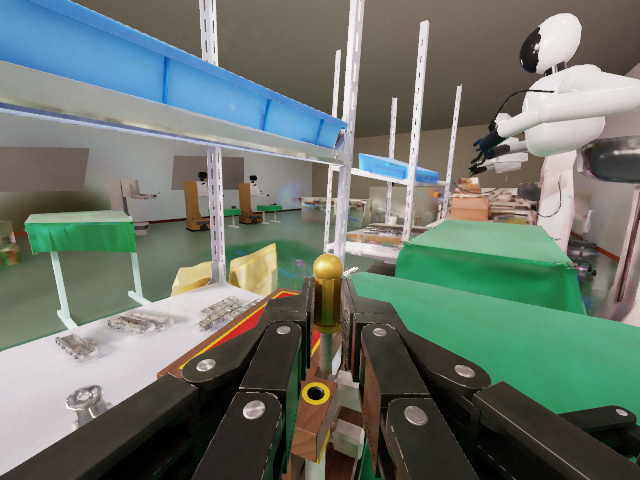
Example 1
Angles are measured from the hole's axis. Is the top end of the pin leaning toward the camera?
No
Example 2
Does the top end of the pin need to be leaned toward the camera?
Yes
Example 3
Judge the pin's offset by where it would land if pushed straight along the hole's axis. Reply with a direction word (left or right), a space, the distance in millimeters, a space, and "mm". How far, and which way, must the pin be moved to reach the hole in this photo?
left 4 mm
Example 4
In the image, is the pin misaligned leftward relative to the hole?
No
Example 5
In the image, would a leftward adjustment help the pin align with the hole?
Yes
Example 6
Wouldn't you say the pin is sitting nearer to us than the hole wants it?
No
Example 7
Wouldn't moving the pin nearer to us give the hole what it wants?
Yes
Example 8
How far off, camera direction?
9 mm too far from the camera.
